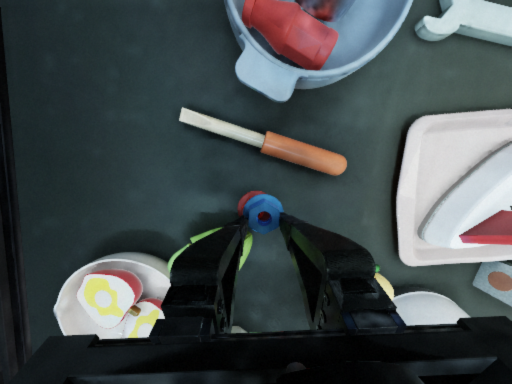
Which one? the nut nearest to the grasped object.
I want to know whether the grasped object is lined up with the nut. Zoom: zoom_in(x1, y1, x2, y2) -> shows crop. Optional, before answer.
zoom_in(220, 160, 320, 260)
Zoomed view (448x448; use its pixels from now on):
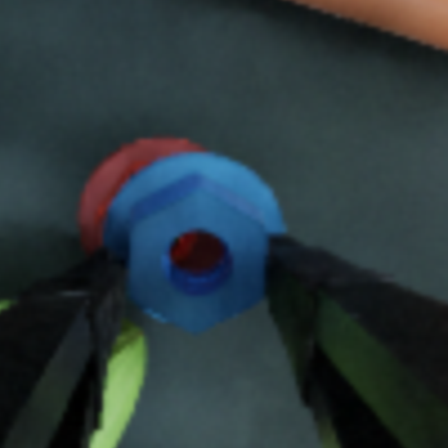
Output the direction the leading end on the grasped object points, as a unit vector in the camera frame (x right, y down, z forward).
[-0.01, -0.22, 0.98]
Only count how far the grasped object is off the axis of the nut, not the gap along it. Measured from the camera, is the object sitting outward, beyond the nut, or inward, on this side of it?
Outward
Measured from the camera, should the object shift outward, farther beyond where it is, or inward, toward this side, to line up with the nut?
Inward
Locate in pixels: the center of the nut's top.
(163, 235)
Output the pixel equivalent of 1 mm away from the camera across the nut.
5.0
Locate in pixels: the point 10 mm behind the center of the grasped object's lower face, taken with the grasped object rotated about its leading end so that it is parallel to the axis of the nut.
(197, 254)
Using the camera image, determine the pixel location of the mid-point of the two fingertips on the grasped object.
(193, 256)
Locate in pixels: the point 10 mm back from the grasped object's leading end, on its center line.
(196, 257)
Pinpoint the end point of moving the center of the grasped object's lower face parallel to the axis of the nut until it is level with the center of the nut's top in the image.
(193, 236)
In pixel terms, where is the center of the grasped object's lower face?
(193, 238)
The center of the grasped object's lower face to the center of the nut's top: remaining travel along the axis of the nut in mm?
Hard to tell at this size: about 0 to 9 mm. A closer look would settle it.
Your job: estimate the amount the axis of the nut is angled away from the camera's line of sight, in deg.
16°
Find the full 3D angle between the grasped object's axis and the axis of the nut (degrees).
4°
